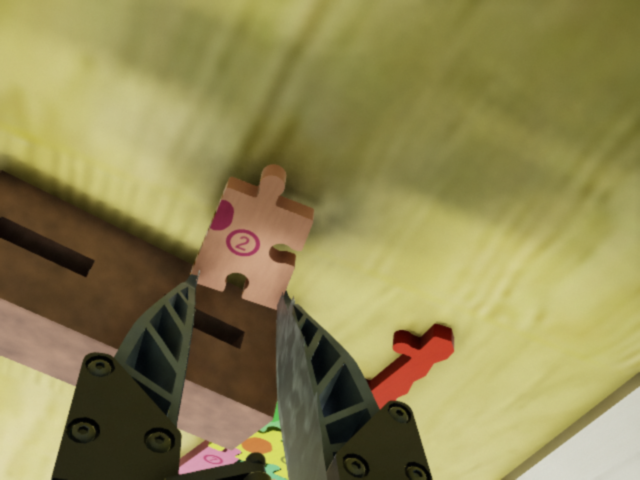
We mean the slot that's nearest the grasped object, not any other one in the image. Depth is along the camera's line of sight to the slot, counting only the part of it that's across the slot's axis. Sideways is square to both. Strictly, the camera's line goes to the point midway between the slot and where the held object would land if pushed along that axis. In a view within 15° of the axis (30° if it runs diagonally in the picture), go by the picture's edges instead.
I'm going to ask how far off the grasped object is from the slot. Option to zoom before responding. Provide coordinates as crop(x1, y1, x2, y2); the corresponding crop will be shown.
crop(70, 90, 380, 400)
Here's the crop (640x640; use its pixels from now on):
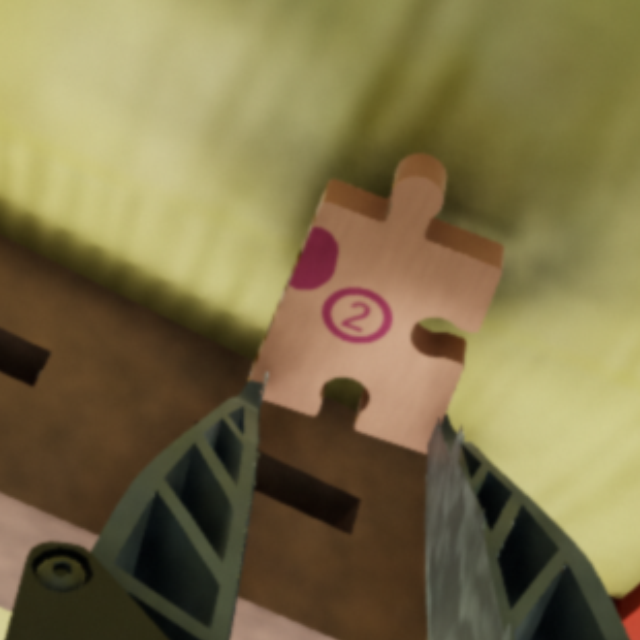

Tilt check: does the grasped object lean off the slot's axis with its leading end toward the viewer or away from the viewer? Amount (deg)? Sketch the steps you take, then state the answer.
If it were straight, the grasped object would be seen about 40° from end-on
It's seen about 48° from end-on
Its tail end leans 48 - 40 = 8° away from the viewer, so its leading end points toward the viewer
Answer: toward, 8°

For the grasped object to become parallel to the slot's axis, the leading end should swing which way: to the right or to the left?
left

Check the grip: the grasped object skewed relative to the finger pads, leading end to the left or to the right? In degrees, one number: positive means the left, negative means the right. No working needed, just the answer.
4

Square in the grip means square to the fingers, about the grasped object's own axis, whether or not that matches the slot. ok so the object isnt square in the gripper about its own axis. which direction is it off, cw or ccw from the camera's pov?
cw

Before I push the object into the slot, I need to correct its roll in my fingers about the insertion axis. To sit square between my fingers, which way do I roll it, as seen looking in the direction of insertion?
Counterclockwise

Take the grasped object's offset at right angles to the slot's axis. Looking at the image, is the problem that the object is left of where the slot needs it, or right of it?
It's right of it.

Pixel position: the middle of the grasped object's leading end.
(340, 411)

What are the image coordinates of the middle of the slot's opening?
(274, 478)

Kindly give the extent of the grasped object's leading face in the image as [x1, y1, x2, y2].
[243, 368, 431, 455]

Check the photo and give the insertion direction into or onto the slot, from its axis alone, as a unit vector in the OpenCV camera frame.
[-0.52, 0.53, 0.66]

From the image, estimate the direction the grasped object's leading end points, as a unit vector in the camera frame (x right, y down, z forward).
[-0.39, 0.72, 0.57]

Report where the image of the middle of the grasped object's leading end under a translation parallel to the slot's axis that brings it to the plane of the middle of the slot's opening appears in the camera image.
(277, 480)

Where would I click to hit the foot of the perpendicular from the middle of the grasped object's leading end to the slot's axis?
(336, 409)
